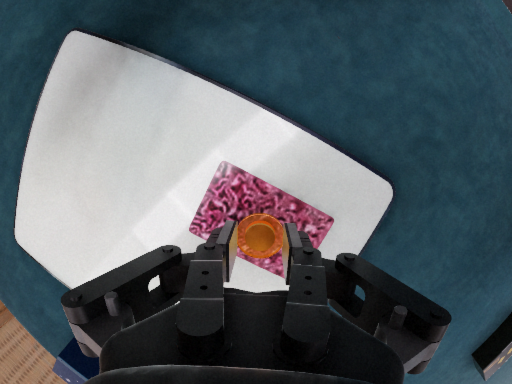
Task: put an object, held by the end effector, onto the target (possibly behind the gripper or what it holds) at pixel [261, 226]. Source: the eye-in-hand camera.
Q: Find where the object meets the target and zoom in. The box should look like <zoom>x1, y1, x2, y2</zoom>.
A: <zoom>180, 100, 420, 340</zoom>
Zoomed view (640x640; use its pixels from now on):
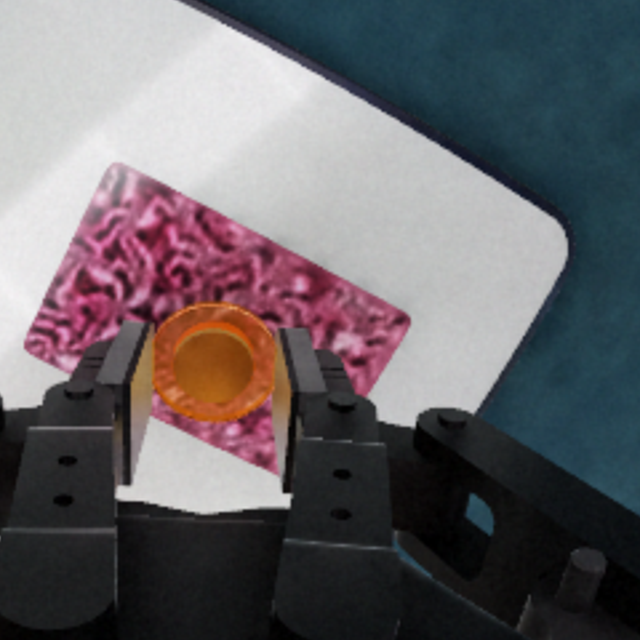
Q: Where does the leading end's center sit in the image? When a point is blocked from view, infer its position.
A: (213, 358)
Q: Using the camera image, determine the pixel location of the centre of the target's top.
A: (216, 336)
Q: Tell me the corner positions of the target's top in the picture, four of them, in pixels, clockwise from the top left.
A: (112, 156), (416, 317), (306, 489), (19, 349)
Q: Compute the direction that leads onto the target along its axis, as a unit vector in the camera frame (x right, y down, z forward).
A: [0.03, -0.20, 0.98]
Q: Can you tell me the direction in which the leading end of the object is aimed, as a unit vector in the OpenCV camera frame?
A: [0.04, -0.28, 0.96]
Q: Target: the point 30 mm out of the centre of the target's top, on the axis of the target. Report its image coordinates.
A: (214, 381)
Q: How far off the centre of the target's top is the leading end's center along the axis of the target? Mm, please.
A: 17.2 mm
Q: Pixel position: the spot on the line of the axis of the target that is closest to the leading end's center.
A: (215, 360)
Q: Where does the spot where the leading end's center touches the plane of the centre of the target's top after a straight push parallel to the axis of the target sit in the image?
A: (214, 334)
